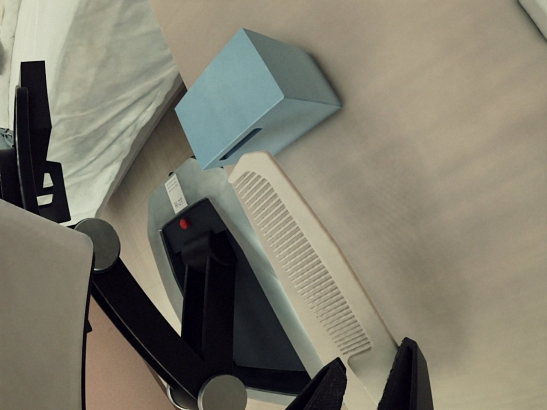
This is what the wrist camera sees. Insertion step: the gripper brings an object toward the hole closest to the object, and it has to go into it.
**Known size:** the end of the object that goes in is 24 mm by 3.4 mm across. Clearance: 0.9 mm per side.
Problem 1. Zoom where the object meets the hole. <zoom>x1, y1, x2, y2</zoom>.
<zoom>130, 30, 450, 350</zoom>
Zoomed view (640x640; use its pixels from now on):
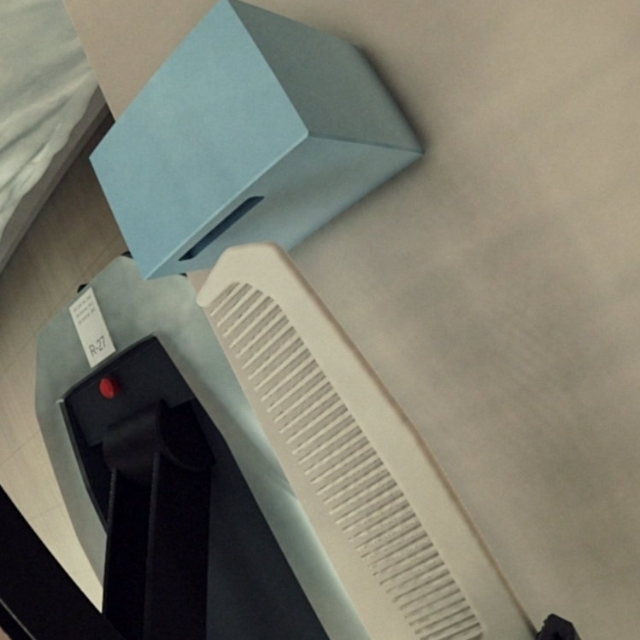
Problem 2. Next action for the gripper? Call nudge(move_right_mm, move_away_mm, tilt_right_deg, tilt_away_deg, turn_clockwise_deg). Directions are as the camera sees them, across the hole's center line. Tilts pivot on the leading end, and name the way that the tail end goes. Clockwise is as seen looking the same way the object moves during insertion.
nudge(0.5, 3.7, -5, -3, -9)
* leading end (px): x=226, y=250
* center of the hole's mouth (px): x=218, y=230
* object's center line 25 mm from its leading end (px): x=292, y=356
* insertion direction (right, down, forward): [-0.45, -0.89, 0.07]
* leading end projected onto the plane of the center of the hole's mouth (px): x=214, y=226
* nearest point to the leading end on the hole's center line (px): x=230, y=253
